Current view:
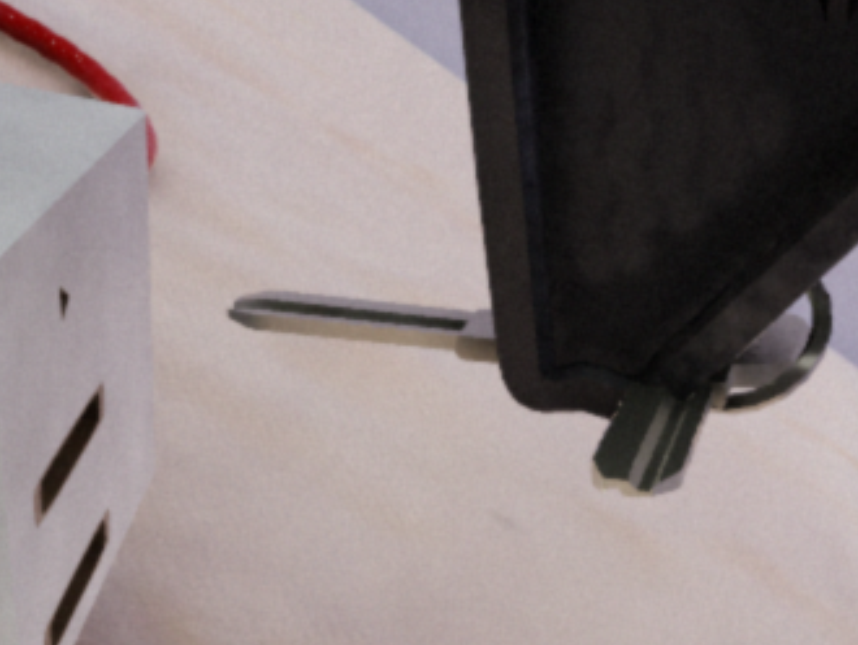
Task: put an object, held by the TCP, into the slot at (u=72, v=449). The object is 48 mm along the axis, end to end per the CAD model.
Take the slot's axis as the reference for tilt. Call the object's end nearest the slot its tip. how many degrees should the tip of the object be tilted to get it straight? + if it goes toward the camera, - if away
+13°
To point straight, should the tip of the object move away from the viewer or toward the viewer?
toward
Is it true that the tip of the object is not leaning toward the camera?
Yes
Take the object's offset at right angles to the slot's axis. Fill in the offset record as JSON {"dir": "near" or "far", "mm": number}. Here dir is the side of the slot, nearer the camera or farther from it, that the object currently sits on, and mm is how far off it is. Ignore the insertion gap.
{"dir": "far", "mm": 3}
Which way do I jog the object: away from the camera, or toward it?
toward
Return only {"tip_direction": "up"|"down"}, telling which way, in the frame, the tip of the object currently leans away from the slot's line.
{"tip_direction": "down"}
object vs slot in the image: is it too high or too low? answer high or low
high
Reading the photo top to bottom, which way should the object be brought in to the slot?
Toward the bottom
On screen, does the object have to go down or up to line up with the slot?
Down
